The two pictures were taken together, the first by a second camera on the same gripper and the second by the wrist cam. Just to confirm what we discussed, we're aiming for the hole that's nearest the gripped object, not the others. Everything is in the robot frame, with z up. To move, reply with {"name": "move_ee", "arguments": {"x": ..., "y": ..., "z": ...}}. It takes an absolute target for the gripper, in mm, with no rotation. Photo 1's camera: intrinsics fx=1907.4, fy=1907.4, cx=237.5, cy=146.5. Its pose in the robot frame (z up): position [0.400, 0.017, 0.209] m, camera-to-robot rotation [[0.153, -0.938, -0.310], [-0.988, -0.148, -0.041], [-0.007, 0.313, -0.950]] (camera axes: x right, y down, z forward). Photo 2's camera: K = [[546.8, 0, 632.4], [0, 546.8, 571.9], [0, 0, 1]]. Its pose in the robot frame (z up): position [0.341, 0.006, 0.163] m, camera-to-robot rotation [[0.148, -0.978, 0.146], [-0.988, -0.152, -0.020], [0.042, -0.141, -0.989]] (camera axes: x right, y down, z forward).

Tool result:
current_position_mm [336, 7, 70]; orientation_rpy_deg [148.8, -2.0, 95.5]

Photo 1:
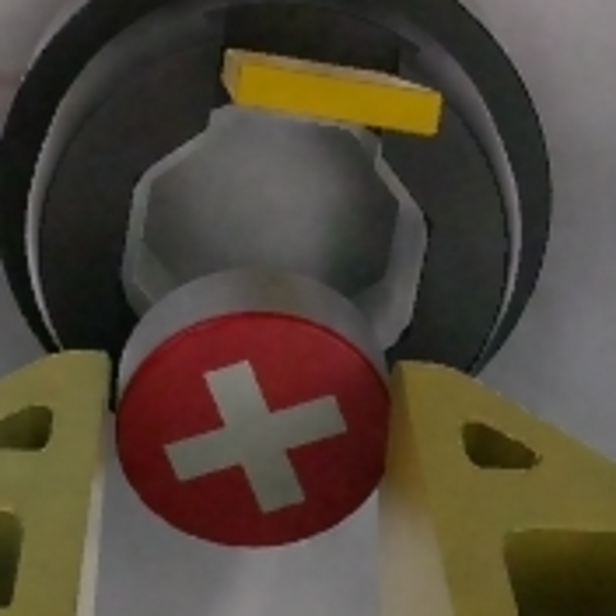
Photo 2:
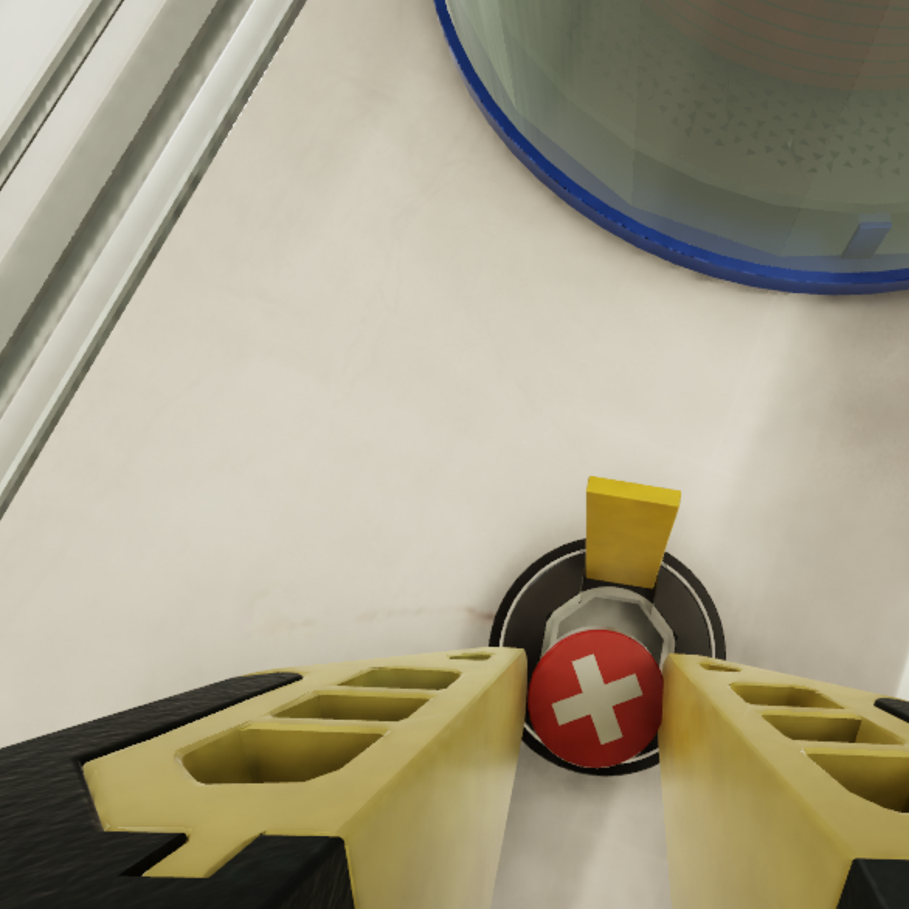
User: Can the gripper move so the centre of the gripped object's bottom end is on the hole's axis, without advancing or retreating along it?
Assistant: {"name": "move_ee", "arguments": {"x": 340, "y": 6, "z": 70}}

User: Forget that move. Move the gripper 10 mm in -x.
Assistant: {"name": "move_ee", "arguments": {"x": 326, "y": 7, "z": 70}}
